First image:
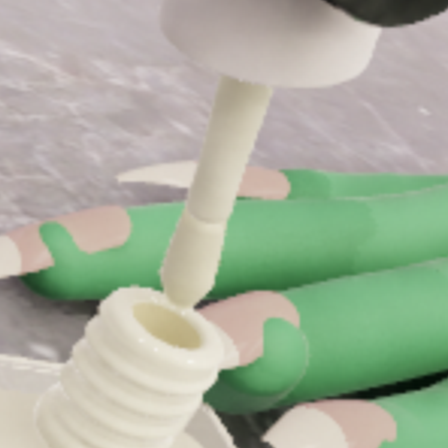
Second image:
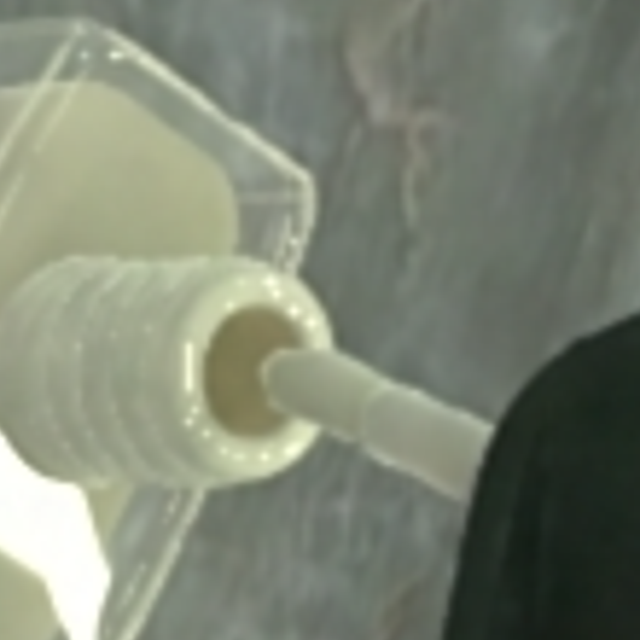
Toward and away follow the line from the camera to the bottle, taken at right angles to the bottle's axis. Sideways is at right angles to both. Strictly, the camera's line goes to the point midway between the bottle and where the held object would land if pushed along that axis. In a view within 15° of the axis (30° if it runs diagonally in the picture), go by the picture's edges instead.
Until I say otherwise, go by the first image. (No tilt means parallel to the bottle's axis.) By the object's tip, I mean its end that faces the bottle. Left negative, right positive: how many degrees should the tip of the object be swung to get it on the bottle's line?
-13°
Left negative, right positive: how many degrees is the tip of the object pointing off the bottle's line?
13°
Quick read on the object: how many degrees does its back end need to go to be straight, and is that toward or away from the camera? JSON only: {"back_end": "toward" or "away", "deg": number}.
{"back_end": "away", "deg": 12}
